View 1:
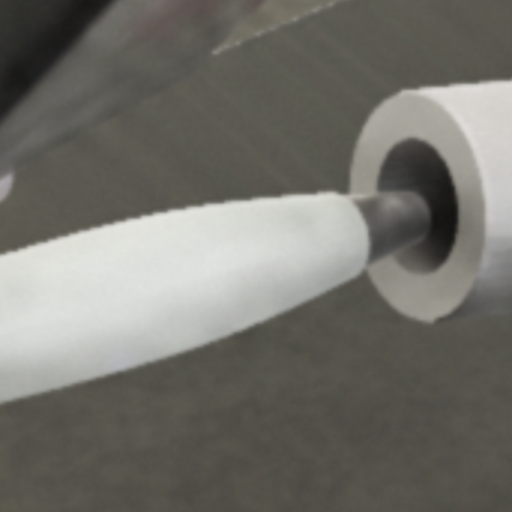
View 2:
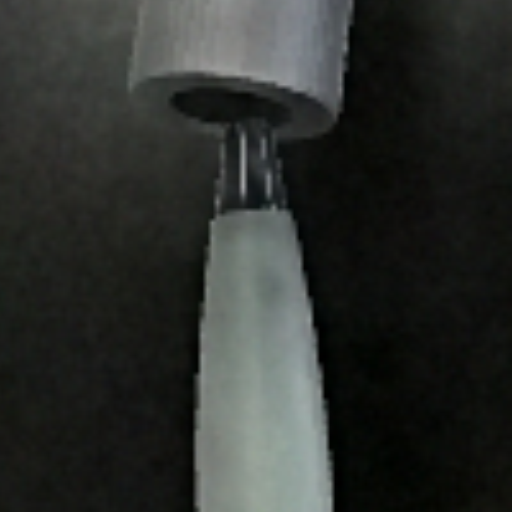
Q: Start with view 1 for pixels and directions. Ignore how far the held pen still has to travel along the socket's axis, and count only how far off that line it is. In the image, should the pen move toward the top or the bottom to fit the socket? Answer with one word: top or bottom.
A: top

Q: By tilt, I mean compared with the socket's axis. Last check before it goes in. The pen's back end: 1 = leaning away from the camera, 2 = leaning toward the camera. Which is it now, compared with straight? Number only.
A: 2

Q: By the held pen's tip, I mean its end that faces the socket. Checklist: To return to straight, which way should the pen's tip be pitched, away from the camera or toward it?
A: The tip should be pitched 8° toward the camera.

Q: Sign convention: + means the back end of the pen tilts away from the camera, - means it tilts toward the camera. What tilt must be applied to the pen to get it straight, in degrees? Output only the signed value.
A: +8

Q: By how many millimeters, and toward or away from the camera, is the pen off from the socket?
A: 1.4 mm toward the camera.

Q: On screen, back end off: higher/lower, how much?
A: Lower, 7°

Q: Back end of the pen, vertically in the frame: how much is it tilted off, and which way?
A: 7°, down
